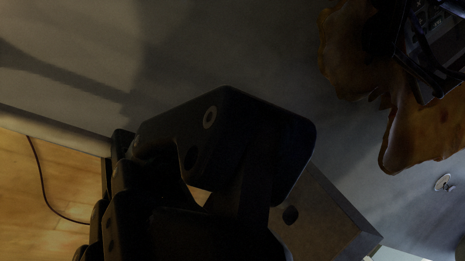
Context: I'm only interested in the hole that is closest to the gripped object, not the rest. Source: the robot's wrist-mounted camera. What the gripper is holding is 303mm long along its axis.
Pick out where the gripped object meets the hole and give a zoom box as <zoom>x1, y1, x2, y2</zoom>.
<zoom>220, 160, 320, 260</zoom>
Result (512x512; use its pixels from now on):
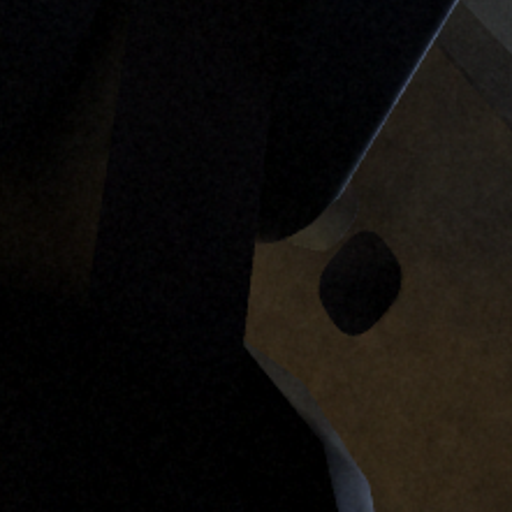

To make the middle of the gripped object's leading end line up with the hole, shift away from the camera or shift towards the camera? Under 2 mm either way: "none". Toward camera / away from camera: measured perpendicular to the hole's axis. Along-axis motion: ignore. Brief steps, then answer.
Leading end at (333,212), hole at (359,282)
Gap along the axis ≈ 6.0 mm
Pushed straight in, it lands at (359,221)
Its miss has a component of 15.0 px away from the camera
Scale that way ≈ 5.64 px/mm
Offset = 15.0 / 5.64 = 2.7 mm
Answer: Towards

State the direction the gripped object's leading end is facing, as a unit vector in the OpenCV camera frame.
[0.79, 0.34, 0.51]

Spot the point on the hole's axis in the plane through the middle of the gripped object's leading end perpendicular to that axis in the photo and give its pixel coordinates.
(331,274)
